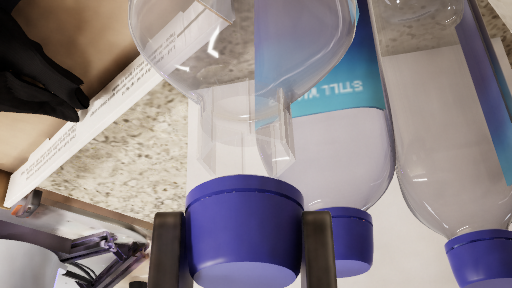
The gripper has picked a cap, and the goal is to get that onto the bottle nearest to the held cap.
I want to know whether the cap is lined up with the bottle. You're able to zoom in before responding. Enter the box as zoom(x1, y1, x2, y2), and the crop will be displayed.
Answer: zoom(140, 78, 350, 288)
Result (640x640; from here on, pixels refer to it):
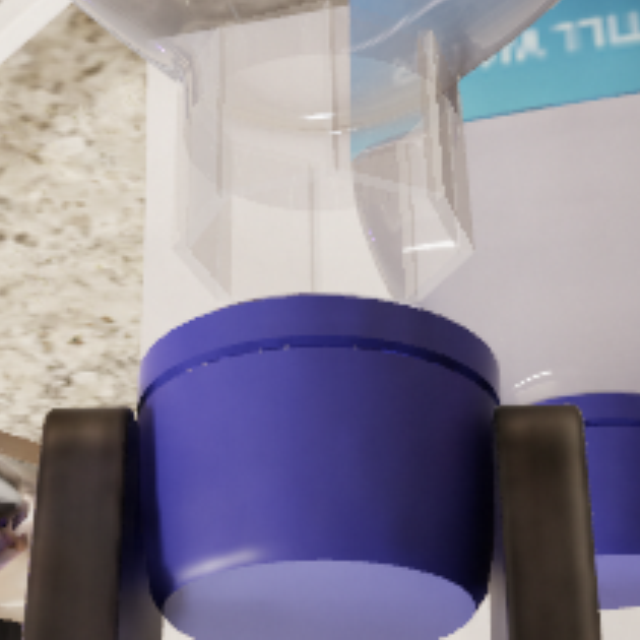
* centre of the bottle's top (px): (324, 250)
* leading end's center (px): (319, 372)
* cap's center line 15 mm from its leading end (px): (319, 536)
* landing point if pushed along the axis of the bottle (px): (317, 292)
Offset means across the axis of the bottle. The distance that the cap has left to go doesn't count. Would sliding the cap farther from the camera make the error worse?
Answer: Yes
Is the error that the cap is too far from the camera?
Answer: Yes
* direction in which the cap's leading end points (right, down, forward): [-0.01, -0.84, 0.54]
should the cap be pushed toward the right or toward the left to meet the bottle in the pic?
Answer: toward the right
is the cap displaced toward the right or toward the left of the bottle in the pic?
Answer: toward the left
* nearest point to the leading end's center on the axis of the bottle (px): (327, 333)
